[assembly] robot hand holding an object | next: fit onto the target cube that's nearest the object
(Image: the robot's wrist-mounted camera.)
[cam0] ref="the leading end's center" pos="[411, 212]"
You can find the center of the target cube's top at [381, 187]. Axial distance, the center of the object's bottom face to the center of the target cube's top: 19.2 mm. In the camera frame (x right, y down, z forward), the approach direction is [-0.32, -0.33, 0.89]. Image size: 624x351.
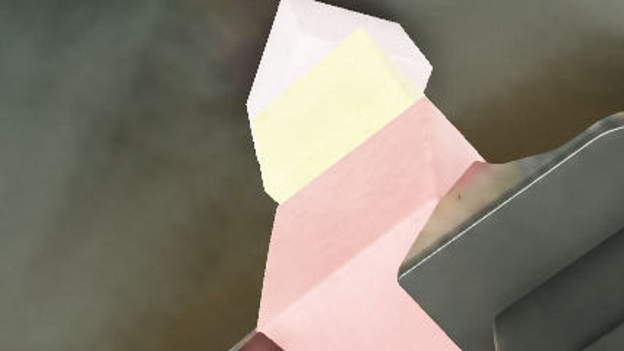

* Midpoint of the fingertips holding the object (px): [417, 228]
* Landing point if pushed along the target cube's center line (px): [388, 164]
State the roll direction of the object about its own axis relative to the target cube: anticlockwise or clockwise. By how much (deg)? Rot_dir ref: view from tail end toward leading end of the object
1.4° anticlockwise
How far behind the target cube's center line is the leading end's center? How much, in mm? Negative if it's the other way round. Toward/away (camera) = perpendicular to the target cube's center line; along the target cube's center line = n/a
-4.2
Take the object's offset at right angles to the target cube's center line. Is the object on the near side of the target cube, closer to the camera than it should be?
Yes
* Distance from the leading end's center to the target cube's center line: 5.4 mm
